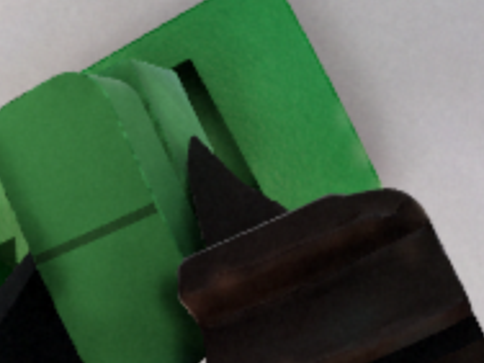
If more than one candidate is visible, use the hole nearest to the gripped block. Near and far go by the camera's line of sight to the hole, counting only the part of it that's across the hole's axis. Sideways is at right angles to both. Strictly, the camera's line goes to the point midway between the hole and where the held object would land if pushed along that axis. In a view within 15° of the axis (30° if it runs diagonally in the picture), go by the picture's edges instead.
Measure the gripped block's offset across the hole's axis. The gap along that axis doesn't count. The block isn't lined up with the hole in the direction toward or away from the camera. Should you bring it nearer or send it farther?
Nearer
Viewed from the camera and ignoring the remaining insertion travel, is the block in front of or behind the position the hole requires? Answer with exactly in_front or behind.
behind
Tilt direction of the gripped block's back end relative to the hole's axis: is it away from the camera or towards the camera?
Towards
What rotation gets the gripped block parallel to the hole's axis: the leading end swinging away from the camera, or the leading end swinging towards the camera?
Towards
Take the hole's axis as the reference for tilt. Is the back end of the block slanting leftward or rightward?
It slants leftward.
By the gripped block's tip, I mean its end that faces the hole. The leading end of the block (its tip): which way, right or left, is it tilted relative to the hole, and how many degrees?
Right, 9°
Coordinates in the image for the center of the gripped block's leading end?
(173, 197)
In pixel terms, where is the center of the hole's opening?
(194, 176)
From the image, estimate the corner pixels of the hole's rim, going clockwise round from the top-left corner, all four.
(98, 108), (189, 57), (289, 242), (197, 283)
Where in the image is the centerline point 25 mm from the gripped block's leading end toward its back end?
(145, 211)
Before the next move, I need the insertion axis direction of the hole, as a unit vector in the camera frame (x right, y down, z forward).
[0.20, -0.14, 0.97]
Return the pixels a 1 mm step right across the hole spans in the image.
3.3
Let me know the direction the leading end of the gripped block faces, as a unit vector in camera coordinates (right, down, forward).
[0.28, 0.04, 0.96]
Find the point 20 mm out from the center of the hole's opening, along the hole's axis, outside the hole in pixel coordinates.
(183, 195)
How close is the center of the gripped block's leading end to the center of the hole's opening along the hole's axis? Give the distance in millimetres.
Can't tell exactly from this far: roughly 6 to 25 mm. A closer look would settle it.
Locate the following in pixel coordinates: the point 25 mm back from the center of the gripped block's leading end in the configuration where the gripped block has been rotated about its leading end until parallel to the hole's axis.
(154, 229)
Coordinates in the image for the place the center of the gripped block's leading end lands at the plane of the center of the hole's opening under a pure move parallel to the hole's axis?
(184, 180)
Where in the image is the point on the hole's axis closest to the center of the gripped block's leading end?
(184, 193)
